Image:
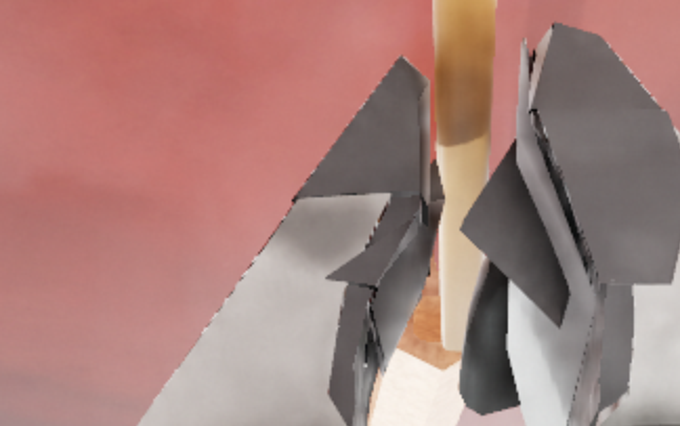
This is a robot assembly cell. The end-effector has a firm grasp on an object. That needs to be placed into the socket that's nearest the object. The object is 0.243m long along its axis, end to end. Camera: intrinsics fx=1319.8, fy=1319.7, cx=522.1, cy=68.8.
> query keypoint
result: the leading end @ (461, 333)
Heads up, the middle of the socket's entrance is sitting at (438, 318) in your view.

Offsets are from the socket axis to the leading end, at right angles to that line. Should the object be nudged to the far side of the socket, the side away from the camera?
Yes
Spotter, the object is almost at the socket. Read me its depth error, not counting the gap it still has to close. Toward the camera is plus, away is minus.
+3 mm
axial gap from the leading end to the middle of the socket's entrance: 3 mm
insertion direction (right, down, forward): [-0.19, 0.58, 0.79]
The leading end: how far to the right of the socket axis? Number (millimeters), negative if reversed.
4
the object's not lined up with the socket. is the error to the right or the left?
to the right
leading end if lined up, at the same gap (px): (440, 311)
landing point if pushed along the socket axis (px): (458, 341)
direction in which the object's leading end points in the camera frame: [-0.04, 0.51, 0.86]
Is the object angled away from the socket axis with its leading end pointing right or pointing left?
right
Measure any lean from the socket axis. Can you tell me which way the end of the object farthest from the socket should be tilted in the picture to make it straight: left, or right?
Right
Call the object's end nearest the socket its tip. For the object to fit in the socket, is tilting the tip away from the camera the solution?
No
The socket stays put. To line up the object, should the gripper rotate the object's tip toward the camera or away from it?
Rotate the tip 8° toward the camera.
